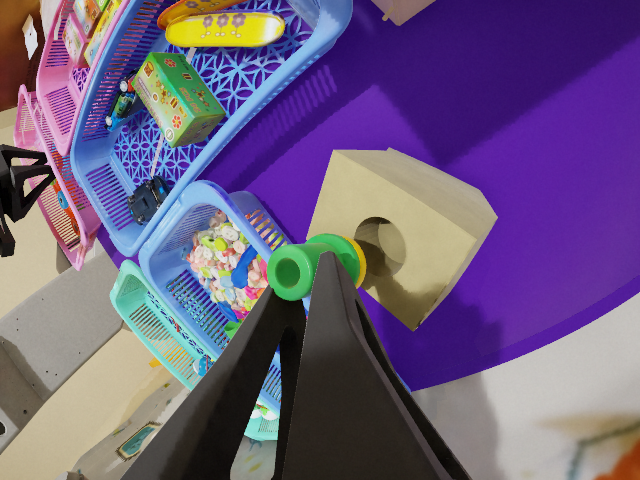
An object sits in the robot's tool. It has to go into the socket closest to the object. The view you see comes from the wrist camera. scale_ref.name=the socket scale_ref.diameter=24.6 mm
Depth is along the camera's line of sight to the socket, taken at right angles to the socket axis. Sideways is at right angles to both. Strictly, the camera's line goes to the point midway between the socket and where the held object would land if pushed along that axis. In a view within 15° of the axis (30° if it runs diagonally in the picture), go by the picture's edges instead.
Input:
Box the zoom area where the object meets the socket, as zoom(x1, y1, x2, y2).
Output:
zoom(230, 130, 470, 370)
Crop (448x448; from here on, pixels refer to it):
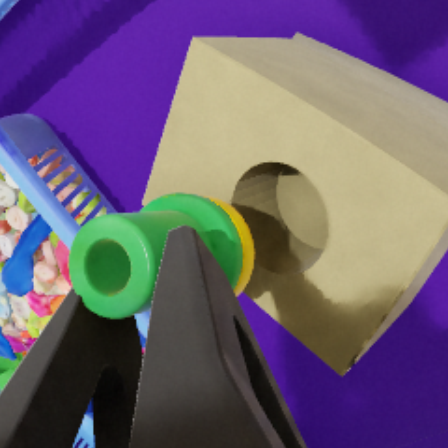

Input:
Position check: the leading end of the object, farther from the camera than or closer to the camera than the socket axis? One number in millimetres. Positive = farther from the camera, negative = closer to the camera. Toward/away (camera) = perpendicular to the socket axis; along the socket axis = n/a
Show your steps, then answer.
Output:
Leading end at (201, 252), socket at (277, 219)
Gap along the axis ≈ 17.9 mm
Pushed straight in, it lands at (254, 228)
Its miss has a component of 24.6 px farther from the camera
Scale that way ≈ 3.65 px/mm
Offset = 24.6 / 3.65 = 6.7 mm
Answer: +6.7

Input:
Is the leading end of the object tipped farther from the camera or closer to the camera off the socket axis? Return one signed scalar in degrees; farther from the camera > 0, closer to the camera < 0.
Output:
+21

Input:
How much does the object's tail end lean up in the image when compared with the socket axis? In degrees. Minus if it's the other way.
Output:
+6

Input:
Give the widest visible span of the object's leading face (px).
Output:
114

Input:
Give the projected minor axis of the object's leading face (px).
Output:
103

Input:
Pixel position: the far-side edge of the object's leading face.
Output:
(154, 271)

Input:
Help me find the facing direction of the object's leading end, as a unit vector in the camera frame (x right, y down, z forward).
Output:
[0.49, 0.01, 0.87]

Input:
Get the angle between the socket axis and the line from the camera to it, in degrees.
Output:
37

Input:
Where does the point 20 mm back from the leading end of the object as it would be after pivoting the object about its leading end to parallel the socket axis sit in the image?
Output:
(123, 287)
